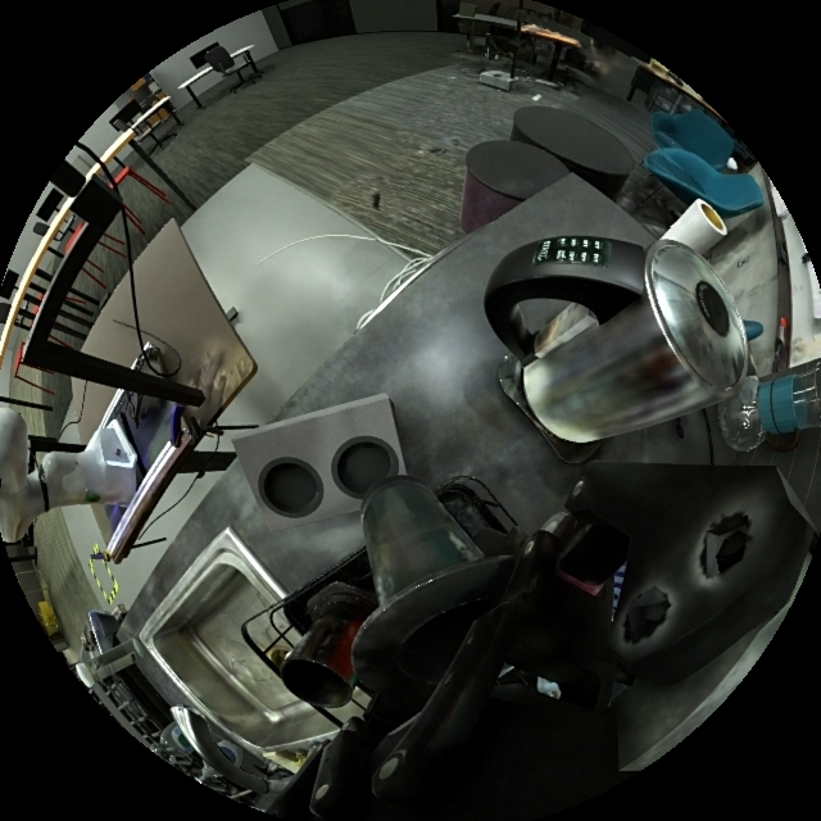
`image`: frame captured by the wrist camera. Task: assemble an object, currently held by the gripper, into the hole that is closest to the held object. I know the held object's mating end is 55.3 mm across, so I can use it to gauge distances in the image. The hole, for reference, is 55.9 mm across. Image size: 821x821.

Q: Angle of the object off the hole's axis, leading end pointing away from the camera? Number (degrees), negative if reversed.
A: 6

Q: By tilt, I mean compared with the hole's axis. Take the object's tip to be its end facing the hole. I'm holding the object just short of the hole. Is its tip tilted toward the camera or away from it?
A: Away from the camera.

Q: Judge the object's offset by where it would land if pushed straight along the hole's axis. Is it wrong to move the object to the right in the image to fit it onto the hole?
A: Yes

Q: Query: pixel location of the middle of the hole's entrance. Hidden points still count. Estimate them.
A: (365, 469)

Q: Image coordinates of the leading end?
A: (398, 511)

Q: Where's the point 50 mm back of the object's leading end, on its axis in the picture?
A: (416, 549)

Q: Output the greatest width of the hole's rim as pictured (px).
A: 56 px

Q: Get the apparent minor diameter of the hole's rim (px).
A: 52 px

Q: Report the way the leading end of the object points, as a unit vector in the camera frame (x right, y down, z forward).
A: [-0.23, -0.12, 0.97]

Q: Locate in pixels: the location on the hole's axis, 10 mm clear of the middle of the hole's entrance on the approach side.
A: (366, 473)

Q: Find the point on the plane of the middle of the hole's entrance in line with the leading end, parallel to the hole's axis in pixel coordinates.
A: (379, 463)

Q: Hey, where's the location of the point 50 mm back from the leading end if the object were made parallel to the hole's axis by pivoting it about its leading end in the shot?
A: (418, 555)

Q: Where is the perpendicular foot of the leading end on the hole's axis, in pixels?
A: (379, 518)
